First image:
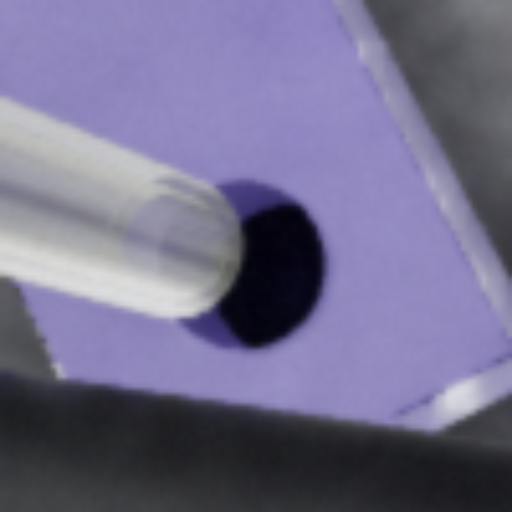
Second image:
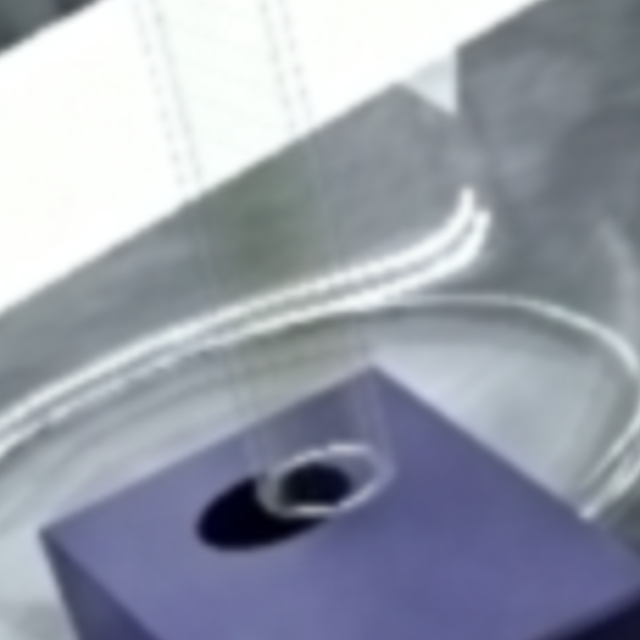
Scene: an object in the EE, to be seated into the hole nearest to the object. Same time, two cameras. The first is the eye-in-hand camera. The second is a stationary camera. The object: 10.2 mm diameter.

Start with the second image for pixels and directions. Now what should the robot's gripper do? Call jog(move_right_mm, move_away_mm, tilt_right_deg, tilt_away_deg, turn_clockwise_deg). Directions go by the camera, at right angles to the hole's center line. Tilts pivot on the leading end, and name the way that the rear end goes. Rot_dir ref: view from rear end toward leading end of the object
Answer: jog(-4.3, 2.2, -4, 3, 0)
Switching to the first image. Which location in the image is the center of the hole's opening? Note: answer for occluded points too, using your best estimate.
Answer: (241, 265)
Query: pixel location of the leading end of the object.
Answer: (174, 246)
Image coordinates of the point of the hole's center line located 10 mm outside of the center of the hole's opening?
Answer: (221, 258)
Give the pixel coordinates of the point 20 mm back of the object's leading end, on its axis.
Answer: (102, 222)
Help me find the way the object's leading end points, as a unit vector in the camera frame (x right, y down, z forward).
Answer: [0.24, 0.21, 0.95]
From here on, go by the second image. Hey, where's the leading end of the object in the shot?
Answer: (327, 483)
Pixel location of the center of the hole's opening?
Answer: (273, 506)
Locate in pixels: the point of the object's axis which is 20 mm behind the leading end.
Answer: (269, 247)
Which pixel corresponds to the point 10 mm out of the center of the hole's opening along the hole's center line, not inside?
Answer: (233, 392)
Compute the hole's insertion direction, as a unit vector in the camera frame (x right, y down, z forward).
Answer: [0.35, 0.81, 0.48]
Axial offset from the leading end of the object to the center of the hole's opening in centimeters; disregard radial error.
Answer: 0.14 cm
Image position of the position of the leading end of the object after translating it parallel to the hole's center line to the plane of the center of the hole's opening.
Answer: (332, 499)
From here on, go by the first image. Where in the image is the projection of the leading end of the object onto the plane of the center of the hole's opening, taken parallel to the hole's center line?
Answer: (177, 247)
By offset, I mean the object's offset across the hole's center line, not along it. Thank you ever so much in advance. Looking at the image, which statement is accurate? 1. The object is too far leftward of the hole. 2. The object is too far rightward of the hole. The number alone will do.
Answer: 1
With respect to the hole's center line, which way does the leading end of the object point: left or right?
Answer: right
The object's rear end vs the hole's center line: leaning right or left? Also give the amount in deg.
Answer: 4.8 degrees left
